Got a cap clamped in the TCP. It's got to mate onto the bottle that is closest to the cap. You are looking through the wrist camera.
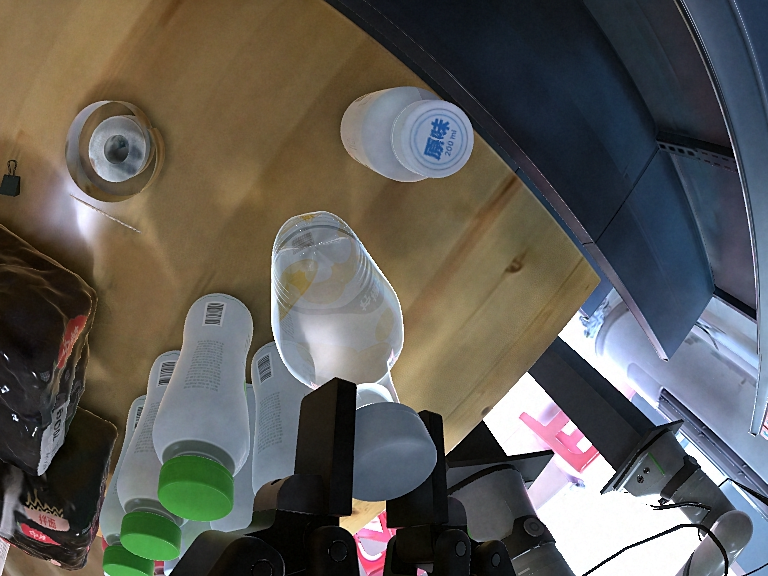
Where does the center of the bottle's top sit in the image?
[372, 425]

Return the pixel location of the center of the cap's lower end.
[375, 437]

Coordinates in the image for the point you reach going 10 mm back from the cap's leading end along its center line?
[385, 461]

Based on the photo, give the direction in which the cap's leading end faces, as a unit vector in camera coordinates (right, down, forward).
[-0.29, -0.39, 0.87]

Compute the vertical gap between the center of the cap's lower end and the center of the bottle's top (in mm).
16.9

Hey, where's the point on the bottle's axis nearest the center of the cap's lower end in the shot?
[384, 460]

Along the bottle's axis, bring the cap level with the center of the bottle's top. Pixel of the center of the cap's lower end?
[363, 402]

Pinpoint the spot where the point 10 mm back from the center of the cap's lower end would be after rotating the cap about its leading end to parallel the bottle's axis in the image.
[384, 462]

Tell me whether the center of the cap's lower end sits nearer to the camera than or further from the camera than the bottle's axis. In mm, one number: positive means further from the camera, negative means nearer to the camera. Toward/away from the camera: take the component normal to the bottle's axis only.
-13.1
